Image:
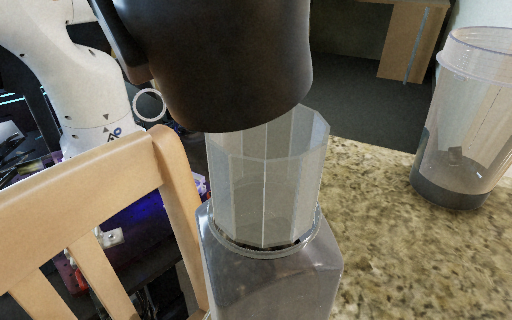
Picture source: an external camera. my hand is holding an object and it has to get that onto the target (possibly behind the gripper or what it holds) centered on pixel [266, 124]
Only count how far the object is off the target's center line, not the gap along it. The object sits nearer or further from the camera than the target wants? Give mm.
Further, 6 mm.
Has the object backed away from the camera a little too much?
Yes
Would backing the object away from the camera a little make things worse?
Yes
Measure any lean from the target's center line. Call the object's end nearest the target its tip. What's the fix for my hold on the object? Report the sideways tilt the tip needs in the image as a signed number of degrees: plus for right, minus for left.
-11.9°
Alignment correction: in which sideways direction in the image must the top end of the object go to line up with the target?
Right
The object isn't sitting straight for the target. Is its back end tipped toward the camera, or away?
Toward
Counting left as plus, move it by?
-9 mm
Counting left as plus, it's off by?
9 mm
